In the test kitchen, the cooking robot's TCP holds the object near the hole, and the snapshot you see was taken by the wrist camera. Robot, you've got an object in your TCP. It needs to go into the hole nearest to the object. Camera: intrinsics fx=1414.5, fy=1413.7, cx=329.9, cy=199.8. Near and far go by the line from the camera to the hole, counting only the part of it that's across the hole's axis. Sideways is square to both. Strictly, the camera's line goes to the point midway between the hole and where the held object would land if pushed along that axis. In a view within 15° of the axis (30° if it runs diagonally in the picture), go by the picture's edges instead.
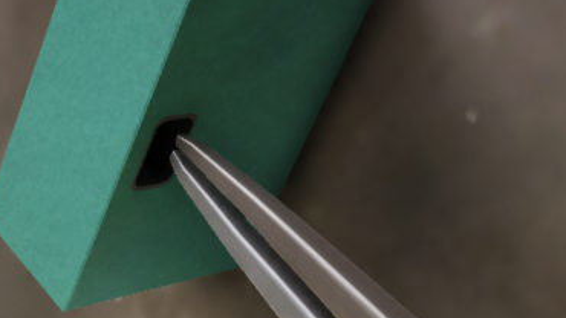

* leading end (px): (178, 147)
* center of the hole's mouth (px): (164, 152)
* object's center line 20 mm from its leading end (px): (236, 208)
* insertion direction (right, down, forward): [-0.63, -0.62, 0.46]
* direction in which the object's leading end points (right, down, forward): [-0.56, -0.54, 0.62]
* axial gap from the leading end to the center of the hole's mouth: 4.7 mm
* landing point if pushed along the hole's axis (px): (162, 131)
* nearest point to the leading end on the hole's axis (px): (179, 168)

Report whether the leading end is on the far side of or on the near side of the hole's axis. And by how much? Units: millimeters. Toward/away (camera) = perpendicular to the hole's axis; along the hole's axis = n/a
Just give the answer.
5.4 mm to the near side

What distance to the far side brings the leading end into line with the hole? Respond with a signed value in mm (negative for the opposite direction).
5.4

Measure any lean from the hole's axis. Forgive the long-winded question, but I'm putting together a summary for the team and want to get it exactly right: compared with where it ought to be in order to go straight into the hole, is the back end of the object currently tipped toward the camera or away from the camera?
Toward

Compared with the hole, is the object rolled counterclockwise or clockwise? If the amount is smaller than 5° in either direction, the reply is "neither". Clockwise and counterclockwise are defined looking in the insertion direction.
neither
